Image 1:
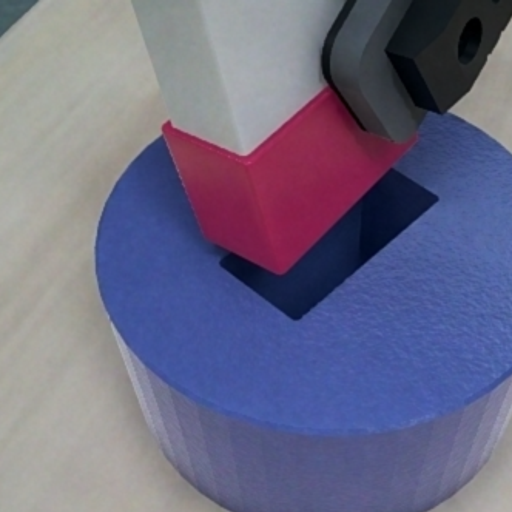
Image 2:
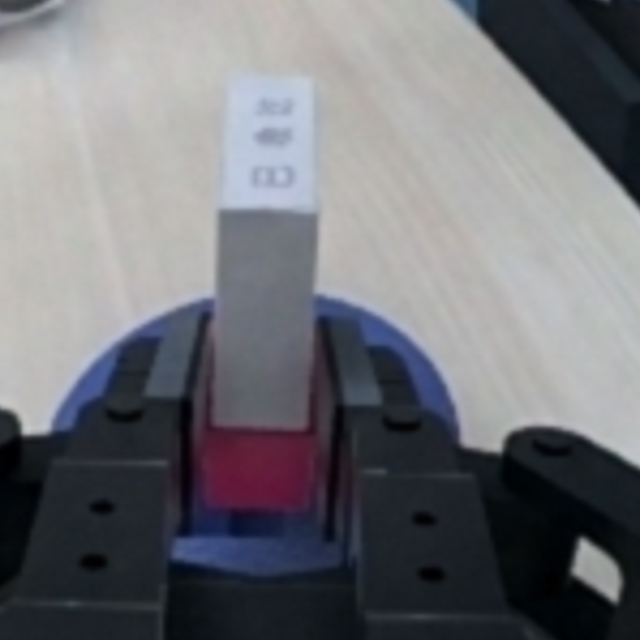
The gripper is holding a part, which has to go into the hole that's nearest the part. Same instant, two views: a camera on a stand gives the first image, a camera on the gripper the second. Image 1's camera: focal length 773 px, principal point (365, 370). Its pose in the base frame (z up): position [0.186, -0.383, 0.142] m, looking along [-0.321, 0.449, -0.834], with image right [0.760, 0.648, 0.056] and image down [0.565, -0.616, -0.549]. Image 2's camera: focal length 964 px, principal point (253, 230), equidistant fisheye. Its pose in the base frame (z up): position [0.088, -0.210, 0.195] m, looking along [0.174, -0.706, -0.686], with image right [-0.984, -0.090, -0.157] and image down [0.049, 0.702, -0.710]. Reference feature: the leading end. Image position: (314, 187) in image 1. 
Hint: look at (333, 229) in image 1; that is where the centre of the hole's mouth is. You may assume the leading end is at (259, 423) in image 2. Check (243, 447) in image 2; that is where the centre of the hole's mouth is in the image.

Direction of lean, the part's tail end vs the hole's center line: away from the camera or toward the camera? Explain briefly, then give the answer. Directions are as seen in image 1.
If it were straight, the part would be seen about 47° from end-on
It's seen about 51° from end-on
Its tail end leans 51 - 47 = 4° away from the camera, so its leading end points toward the camera
=> Away

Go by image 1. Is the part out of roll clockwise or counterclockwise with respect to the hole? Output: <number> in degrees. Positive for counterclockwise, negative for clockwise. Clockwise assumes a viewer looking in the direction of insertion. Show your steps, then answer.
Across its leading end, its midline runs from (240, 257) to (380, 124)
Matched to the hole, that would run from (235, 254) to (385, 126)
So it's rolled about 4° counterclockwise
=> 4

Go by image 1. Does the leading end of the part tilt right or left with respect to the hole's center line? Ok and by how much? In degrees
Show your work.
Leading end at (314, 187)
30 mm back along its center line: (277, 21)
If it were straight, that would be at (314, 26)
The difference has a component of 38.1 px left
At about 7.16 px/mm, that's 38.1 / 7.16 = 5.3 mm
Its tail end leans asin(5.3 / 30) = 10° that way, so its leading end points right
=> Right, 10°

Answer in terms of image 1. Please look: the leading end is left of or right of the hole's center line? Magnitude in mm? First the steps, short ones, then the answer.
Leading end at (314, 187), hole at (333, 229)
Gap along the axis ≈ 7.6 mm
Pushed straight in, it lands at (314, 218)
Its miss has a component of 19.3 px left
Scale that way ≈ 5.59 px/mm
Offset = 19.3 / 5.59 = 3.5 mm
=> Left, 3.5 mm

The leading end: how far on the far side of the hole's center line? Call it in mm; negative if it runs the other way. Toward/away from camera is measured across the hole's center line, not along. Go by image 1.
2.6

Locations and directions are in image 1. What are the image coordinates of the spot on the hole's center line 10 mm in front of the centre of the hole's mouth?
(335, 187)

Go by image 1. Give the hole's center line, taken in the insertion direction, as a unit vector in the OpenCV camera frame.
[-0.06, 0.55, 0.83]

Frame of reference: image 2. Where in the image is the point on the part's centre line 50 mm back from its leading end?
(267, 217)

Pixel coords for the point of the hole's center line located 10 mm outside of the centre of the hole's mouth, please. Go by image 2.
(234, 418)

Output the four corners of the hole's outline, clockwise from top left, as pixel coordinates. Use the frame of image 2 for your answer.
(208, 367), (297, 365), (283, 537), (182, 536)

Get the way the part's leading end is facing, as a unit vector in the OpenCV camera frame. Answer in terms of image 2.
[-0.02, 0.76, 0.65]

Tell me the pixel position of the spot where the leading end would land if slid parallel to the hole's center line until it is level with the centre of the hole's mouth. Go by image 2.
(265, 445)

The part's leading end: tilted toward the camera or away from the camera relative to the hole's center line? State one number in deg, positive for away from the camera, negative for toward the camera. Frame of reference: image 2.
-1
